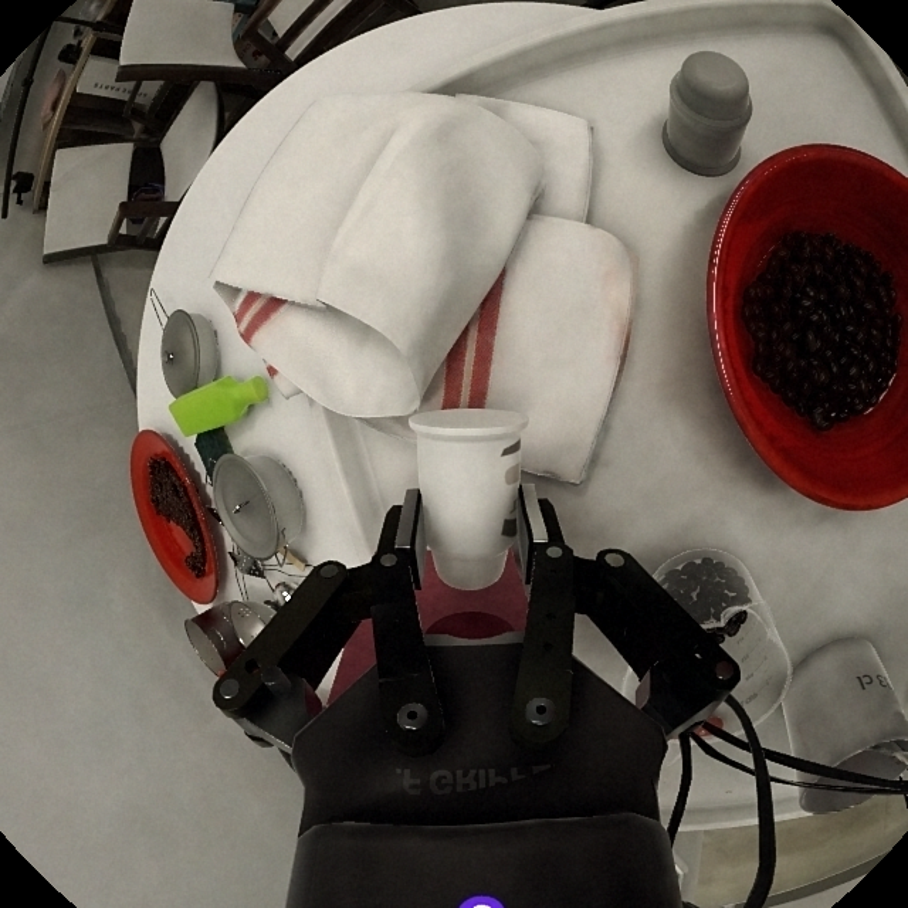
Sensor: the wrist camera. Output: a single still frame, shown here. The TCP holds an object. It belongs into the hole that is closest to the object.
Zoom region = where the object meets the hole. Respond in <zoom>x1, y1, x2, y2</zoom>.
<zoom>250, 380, 600, 730</zoom>
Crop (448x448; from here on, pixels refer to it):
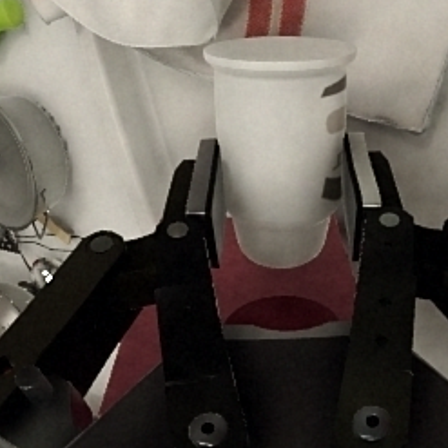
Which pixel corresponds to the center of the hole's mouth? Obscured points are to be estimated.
(281, 330)
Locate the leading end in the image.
(281, 252)
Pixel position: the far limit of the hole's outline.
(280, 295)
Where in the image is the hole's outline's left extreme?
(221, 331)
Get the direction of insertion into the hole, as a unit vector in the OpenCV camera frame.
[0.04, 0.97, 0.25]
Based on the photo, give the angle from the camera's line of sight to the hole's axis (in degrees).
49°
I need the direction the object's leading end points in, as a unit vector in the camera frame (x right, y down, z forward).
[0.02, 0.97, 0.25]
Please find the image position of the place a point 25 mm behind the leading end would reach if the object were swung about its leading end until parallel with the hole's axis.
(279, 187)
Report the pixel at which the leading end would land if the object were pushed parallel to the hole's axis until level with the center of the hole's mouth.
(283, 312)
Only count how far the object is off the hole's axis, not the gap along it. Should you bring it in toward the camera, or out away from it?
In toward the camera
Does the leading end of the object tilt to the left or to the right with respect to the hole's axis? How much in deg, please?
Left, 1°
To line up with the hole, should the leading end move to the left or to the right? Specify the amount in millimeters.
Left, 0.8 mm
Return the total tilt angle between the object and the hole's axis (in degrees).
1°
